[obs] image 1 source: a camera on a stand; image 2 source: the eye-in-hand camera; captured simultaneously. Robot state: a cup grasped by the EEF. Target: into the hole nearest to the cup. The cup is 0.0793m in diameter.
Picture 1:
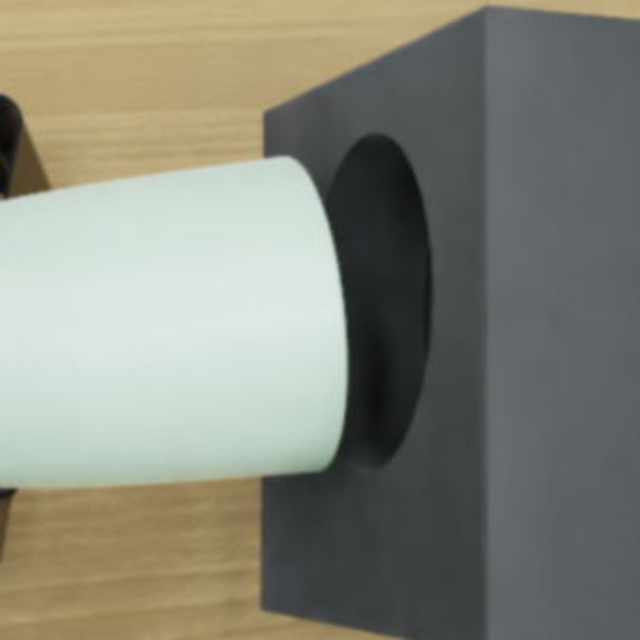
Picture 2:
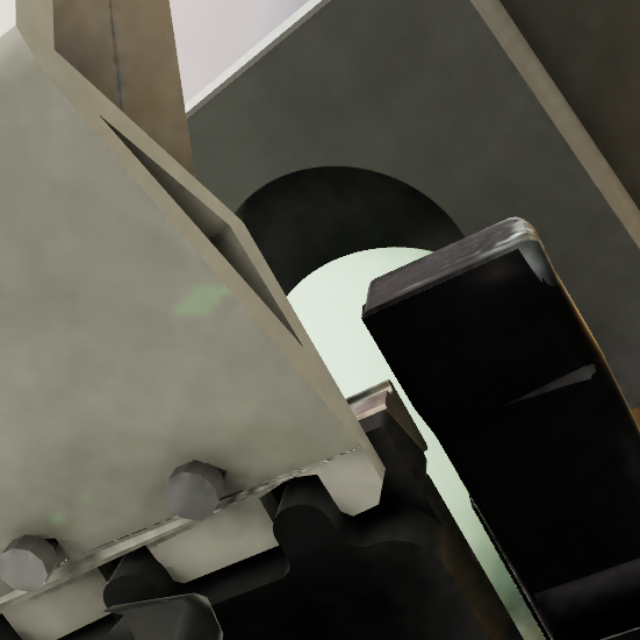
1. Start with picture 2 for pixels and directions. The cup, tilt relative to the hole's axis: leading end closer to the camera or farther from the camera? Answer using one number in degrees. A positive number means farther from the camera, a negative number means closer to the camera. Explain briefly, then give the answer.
Leading end at [394, 361]
10 mm back along its center line: [395, 380]
If it were straight, that would be at [390, 380]
The difference has a component of 1.2 px closer to the camera
At about 2.68 px/mm, that's 1.2 / 2.68 = 0.4 mm
Its rear end leans asin(0.4 / 10) = 2° that way, so its leading end points farther from the camera
Answer: 2
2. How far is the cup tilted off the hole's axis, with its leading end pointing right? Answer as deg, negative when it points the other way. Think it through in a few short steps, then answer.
Leading end at [394, 361]
10 mm back along its center line: [395, 380]
If it were straight, that would be at [390, 380]
The difference has a component of 4.6 px right
At about 3.38 px/mm, that's 4.6 / 3.38 = 1.4 mm
Its rear end leans asin(1.4 / 10) = 8° that way, so its leading end points left
Answer: -8
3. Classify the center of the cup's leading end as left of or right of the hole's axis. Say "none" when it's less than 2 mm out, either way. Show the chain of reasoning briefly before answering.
Leading end at [394, 361], hole at [345, 291]
Gap along the axis ≈ 8.2 mm
Pushed straight in, it lands at [397, 345]
Its miss has a component of 63.0 px right
Scale that way ≈ 3.22 px/mm
Offset = 63.0 / 3.22 = 19.6 mm
Answer: right
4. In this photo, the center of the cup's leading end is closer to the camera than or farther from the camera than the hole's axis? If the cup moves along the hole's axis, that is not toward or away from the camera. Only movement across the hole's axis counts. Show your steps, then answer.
Picture 2: leading end at [394, 361], hole at [345, 291]
Picture 1: leading end at [301, 312], hole at [367, 301]
Let g be the gap along the axis, d the offset away from picture 2's camera, and s the offset to the right in picture 2
s ≈ 19.6 mm
In picture 2 it looks 16.0 mm out along the axis: 0.54 g + 0.84 d - 0.06 s = 16.0
In picture 1 it looks 16.2 mm out along the axis: 0.94 g + 0.25 d + 0.24 s = 16.2
Solving: g = 8.2 mm, d = 15.2 mm
Answer: farther
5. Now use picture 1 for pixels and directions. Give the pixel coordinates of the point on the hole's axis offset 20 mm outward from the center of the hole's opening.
[286, 299]
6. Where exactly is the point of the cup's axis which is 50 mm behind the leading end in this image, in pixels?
[96, 335]
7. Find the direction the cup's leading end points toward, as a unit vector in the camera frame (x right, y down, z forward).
[0.92, -0.10, 0.39]
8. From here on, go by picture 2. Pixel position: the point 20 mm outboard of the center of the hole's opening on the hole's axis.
[334, 327]
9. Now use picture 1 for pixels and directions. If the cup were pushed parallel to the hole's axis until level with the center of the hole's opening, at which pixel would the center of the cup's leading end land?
[332, 313]
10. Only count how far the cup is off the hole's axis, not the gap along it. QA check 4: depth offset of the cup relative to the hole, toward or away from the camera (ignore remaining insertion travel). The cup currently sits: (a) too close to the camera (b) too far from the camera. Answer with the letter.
b
